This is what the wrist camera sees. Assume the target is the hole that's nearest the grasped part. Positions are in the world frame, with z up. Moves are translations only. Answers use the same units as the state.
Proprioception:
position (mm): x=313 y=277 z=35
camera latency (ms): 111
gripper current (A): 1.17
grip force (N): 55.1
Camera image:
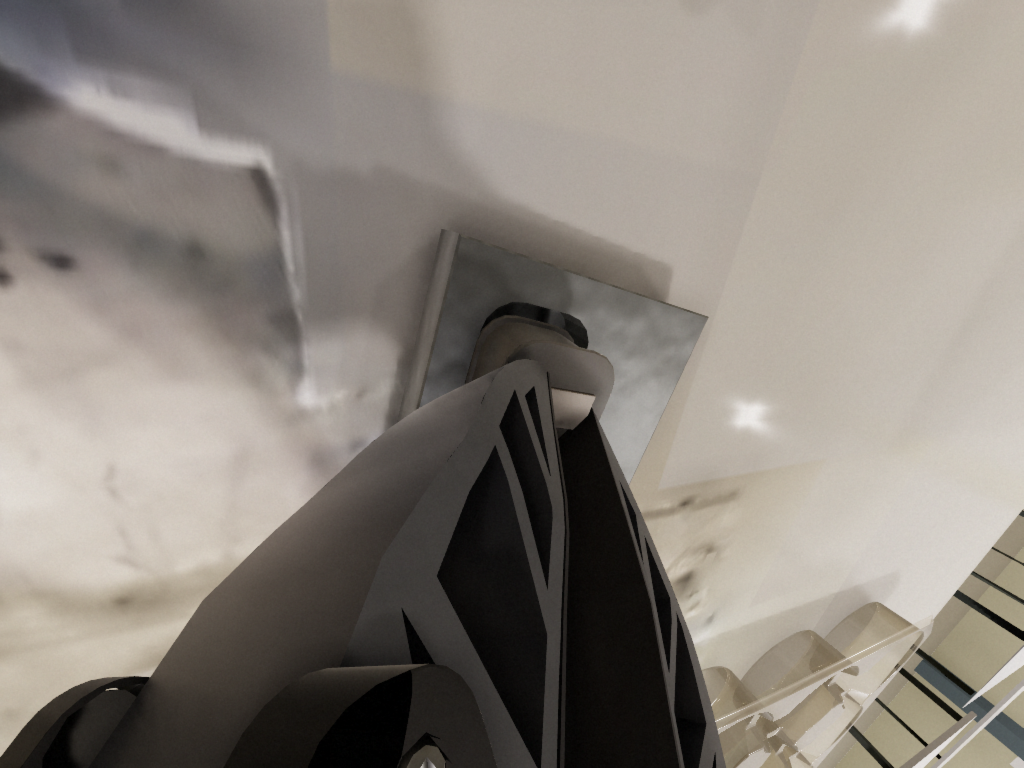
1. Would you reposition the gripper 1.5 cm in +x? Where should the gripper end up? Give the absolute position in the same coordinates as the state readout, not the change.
x=328 y=277 z=35
